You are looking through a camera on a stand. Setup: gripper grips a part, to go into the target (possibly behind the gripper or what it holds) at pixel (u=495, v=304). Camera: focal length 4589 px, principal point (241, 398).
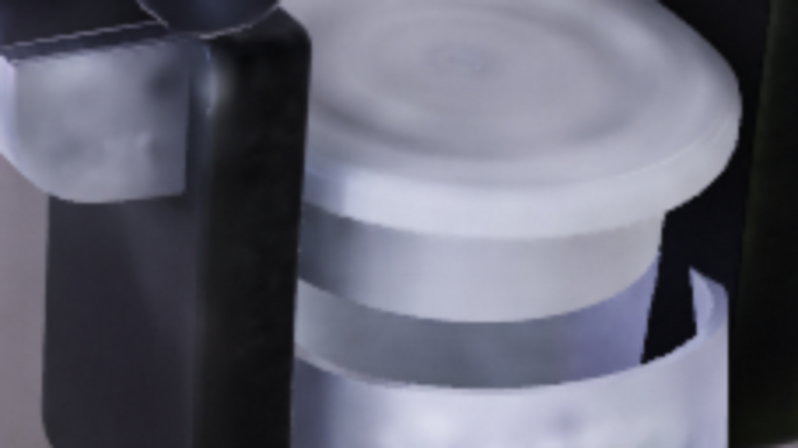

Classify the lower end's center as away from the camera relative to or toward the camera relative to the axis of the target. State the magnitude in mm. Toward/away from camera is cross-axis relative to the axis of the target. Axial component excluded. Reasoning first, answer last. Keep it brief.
Lower end at (447, 212), target at (495, 304)
Gap along the axis ≈ 6.1 mm
Pushed straight in, it lands at (449, 300)
Its miss has a component of 5.5 px away from the camera
Scale that way ≈ 5.83 px/mm
Offset = 5.5 / 5.83 = 0.9 mm
Answer: 0.9 mm away
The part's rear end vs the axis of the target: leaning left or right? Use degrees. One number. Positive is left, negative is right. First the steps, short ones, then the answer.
Lower end at (447, 212)
10 mm back along its center line: (463, 73)
If it were straight, that would be at (444, 64)
The difference has a component of 18.9 px right
At about 15.89 px/mm, that's 18.9 / 15.89 = 1.2 mm
Its rear end leans asin(1.2 / 10) = 7° that way, so its lower end points left
Answer: -7
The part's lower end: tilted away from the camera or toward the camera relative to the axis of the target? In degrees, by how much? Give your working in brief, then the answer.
If it were straight, the part would be seen about 69° from end-on
It's seen about 61° from end-on
Its rear end leans 69 - 61 = 8° toward the camera, so its lower end points away from the camera
Answer: 8° away
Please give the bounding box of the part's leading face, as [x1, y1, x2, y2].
[234, 111, 660, 321]
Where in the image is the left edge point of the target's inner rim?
(277, 309)
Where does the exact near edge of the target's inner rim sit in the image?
(498, 390)
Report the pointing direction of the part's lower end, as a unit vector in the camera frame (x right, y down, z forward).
[-0.07, 0.85, 0.52]
